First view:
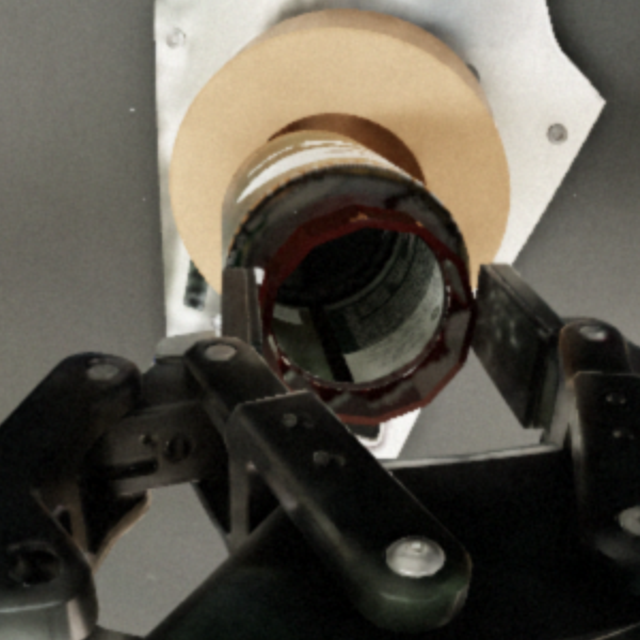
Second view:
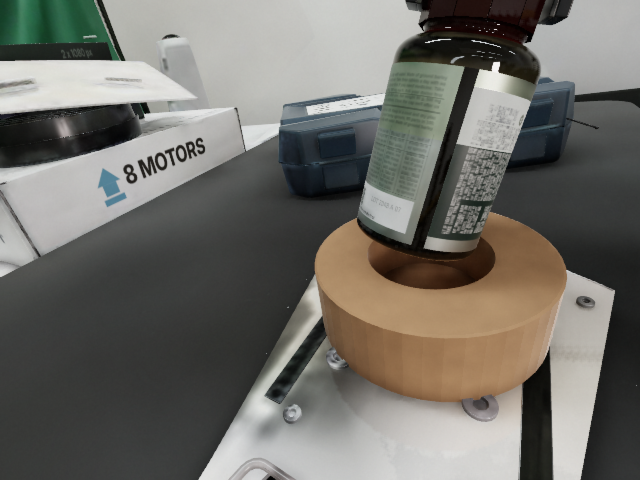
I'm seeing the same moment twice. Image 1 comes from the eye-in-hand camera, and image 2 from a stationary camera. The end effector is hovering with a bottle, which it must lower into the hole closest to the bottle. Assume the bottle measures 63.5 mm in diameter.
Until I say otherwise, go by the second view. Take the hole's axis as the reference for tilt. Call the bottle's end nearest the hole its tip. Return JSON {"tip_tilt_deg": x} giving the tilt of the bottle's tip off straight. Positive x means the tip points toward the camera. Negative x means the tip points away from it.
{"tip_tilt_deg": 12}
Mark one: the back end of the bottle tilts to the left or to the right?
right
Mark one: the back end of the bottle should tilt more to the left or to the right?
left
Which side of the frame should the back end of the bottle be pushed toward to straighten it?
Left
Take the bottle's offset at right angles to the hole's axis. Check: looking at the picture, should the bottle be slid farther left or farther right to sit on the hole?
Farther right
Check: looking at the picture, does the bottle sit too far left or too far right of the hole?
Too far left
